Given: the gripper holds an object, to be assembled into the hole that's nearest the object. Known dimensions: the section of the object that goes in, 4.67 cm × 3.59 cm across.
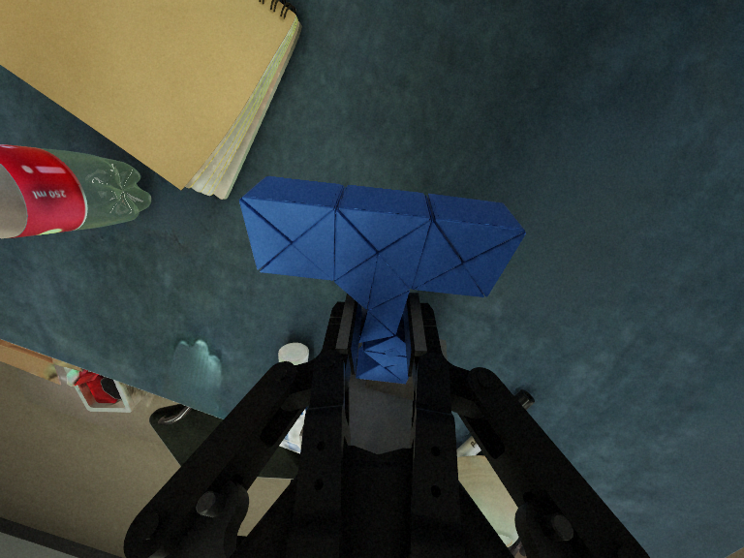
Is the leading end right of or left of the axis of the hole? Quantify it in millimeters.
Left, 12.7 mm

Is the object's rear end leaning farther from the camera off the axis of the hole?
No

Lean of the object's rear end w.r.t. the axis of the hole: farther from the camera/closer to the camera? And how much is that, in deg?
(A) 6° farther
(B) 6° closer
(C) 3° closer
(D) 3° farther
B

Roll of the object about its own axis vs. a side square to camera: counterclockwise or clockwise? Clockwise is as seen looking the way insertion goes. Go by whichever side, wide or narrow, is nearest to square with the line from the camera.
Counterclockwise

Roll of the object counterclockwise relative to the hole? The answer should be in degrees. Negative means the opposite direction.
+8

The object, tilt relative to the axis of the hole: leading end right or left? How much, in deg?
Right, 1°
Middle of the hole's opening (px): [397, 363]
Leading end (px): [383, 351]
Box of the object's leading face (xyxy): [357, 323, 406, 385]
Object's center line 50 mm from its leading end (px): [393, 304]
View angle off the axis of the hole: 37°
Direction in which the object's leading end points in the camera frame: [-0.09, 0.75, 0.66]
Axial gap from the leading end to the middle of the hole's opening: 12.1 mm
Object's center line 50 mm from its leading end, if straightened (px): [396, 299]
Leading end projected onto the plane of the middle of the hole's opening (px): [380, 361]
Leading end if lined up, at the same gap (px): [401, 353]
